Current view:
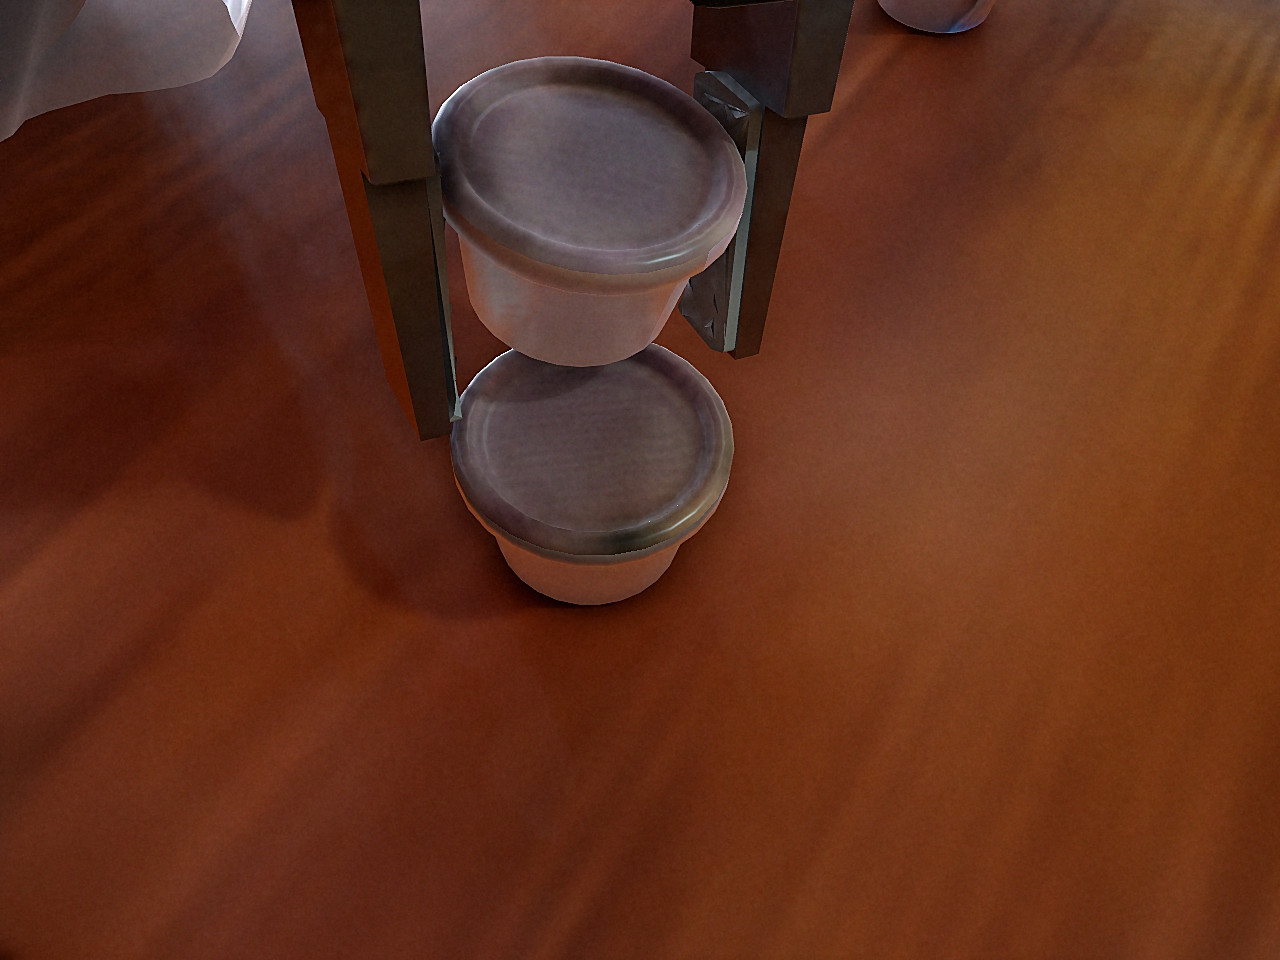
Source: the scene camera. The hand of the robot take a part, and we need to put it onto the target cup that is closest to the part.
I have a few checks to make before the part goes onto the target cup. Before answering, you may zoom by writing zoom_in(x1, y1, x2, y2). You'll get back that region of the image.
zoom_in(240, 0, 1000, 760)
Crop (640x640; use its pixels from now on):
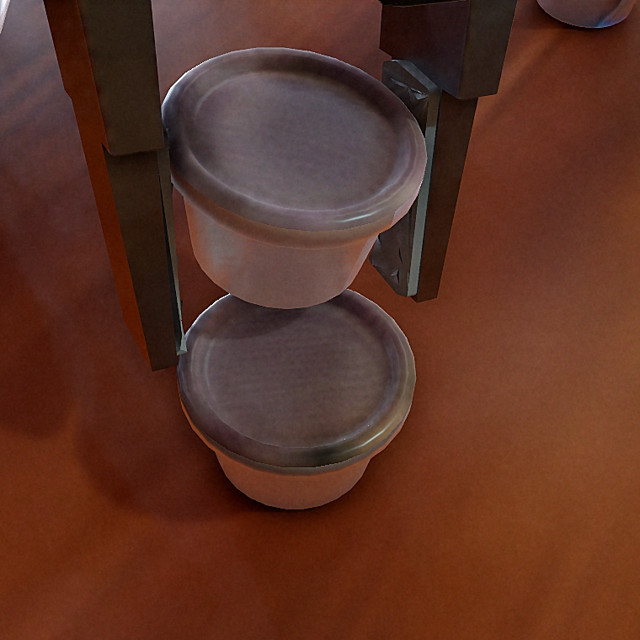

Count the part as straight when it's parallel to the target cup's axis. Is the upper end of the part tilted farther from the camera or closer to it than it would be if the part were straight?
closer

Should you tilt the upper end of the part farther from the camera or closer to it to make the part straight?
farther

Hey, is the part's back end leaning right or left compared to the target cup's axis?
right

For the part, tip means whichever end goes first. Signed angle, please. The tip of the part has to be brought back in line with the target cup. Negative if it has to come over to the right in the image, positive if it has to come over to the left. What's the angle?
-6°

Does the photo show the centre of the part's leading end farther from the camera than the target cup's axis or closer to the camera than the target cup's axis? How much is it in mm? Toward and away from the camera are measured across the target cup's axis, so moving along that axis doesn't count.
19.4 mm farther

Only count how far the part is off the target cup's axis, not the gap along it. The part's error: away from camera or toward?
Away from the camera.
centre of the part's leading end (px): (277, 245)
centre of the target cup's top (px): (297, 362)
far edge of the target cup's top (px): (298, 274)
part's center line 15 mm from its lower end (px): (288, 181)
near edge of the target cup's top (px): (295, 465)
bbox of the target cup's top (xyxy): [176, 274, 416, 464]
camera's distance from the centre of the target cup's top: 14.7 cm
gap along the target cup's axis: 8.2 mm
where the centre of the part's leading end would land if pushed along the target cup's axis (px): (277, 278)
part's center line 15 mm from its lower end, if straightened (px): (278, 178)
